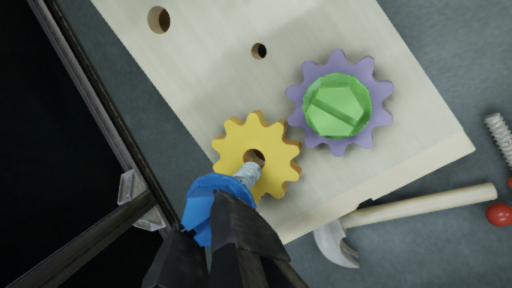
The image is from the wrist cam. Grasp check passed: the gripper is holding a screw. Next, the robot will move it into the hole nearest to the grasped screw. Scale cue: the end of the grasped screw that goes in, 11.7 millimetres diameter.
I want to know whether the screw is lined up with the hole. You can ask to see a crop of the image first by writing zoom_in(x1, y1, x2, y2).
zoom_in(210, 120, 310, 220)
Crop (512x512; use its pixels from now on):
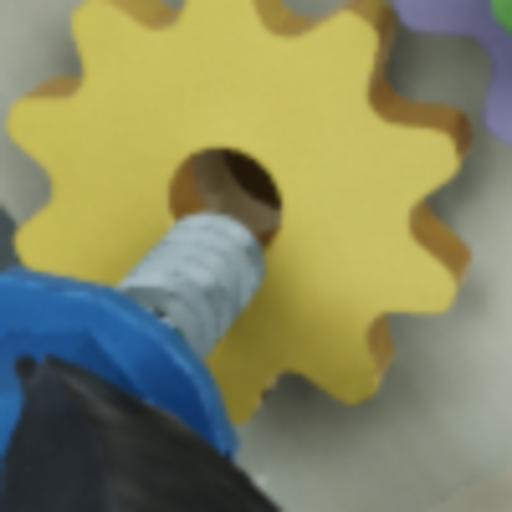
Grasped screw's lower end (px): [222, 256]
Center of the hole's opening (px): [224, 204]
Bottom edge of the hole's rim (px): [224, 260]
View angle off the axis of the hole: 28 degrees
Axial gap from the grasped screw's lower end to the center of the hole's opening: 2.7 mm
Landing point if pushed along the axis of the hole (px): [230, 247]
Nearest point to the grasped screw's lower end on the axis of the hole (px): [216, 213]
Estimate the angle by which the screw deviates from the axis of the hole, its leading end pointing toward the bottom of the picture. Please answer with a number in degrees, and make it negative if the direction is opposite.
-1
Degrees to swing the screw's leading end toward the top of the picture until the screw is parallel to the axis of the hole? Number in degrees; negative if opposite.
-1
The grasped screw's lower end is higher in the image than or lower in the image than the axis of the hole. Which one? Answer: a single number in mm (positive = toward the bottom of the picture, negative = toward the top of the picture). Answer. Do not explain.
5.0
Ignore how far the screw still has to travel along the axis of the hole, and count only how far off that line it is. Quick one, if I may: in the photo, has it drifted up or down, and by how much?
Down, 5.0 mm
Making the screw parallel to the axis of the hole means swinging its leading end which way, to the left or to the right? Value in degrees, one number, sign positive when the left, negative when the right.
0
